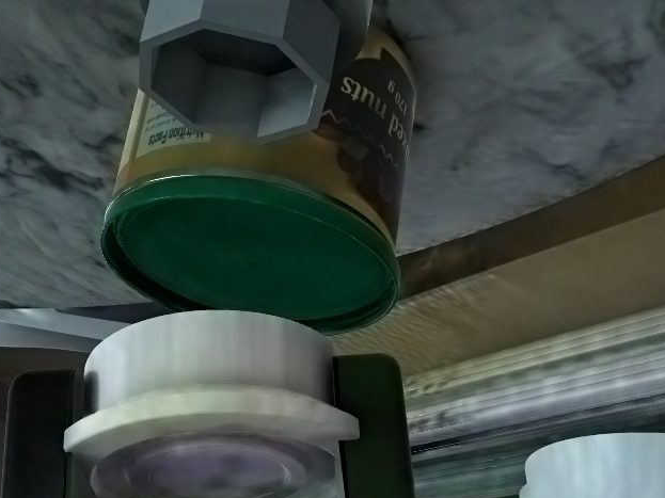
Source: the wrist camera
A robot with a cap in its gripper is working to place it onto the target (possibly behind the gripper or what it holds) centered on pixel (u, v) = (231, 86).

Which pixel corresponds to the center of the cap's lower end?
[217, 373]
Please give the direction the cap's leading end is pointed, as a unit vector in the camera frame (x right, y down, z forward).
[-0.06, -0.90, 0.44]
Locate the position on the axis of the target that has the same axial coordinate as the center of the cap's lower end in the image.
[175, 359]
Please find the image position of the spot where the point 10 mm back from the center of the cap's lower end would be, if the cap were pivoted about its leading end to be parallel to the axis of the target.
[200, 459]
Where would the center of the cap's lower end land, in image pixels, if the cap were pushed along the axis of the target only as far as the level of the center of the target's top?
[269, 104]
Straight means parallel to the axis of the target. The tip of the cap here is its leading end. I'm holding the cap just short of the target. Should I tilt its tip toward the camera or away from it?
Toward the camera.
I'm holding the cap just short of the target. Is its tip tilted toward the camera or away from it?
Away from the camera.
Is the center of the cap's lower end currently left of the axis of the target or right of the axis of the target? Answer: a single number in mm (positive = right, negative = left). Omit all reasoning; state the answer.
5
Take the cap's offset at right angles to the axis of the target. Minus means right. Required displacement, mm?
5 mm
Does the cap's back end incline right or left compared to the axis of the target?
right
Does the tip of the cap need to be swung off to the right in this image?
Yes.
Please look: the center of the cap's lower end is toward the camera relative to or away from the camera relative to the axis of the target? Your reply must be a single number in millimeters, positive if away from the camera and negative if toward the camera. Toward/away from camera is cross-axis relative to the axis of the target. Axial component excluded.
2
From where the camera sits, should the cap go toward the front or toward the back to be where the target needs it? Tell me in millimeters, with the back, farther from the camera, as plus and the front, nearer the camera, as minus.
-2 mm
